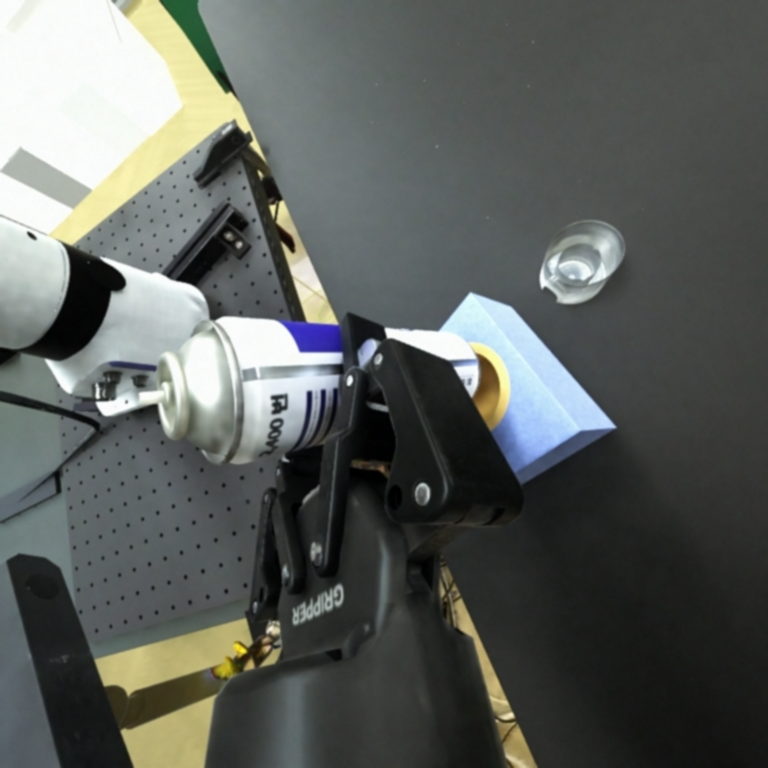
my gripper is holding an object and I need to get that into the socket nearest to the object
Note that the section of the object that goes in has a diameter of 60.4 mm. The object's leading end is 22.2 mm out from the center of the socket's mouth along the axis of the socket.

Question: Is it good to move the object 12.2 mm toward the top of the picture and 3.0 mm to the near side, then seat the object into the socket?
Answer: No. That move goes the wrong way. Swing the object's tail end 6 degrees toward the top of the picture and 9 degrees to the far side, pivoting on its leading end. Move the object 12.2 mm toward the bottom of the picture and 3.0 mm to the near side. Then push it straight in.
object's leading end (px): (445, 372)
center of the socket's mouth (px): (466, 390)
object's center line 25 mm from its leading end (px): (426, 374)
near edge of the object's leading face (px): (481, 374)
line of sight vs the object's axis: 34 degrees
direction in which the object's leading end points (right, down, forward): [0.70, -0.07, 0.71]
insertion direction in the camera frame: [0.79, 0.05, 0.61]
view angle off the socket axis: 38 degrees
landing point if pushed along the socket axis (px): (464, 374)
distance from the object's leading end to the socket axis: 12.6 mm
